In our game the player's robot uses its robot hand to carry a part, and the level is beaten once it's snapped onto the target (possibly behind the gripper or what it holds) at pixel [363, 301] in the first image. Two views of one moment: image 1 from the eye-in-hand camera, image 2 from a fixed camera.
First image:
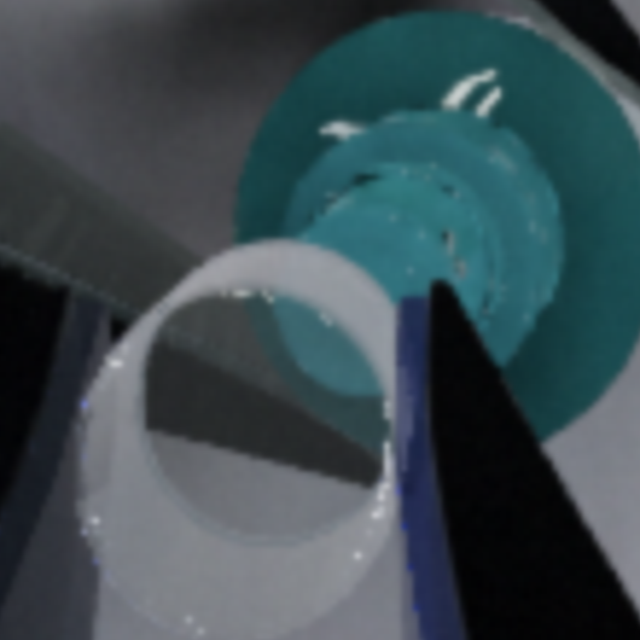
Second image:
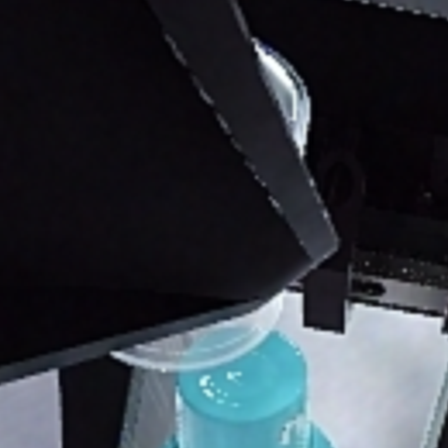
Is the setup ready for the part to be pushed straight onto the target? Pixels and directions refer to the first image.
No. Swing the part's rear end 8.6° left and 3.3° toward the bottom of the picture, pivoting on its leading end. Shift the part 4 mm right and 5 mm toward the top of the picture. Then push it straight on.
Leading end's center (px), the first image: [276, 389]
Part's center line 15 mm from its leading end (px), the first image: [254, 427]
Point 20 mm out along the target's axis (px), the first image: [306, 351]
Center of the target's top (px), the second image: [243, 369]
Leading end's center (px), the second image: [181, 288]
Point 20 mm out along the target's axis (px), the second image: [235, 231]
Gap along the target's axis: 10 mm
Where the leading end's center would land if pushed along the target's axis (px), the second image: [190, 355]
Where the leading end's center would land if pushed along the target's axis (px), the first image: [308, 360]
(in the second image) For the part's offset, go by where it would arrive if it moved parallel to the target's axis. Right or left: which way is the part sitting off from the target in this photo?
left
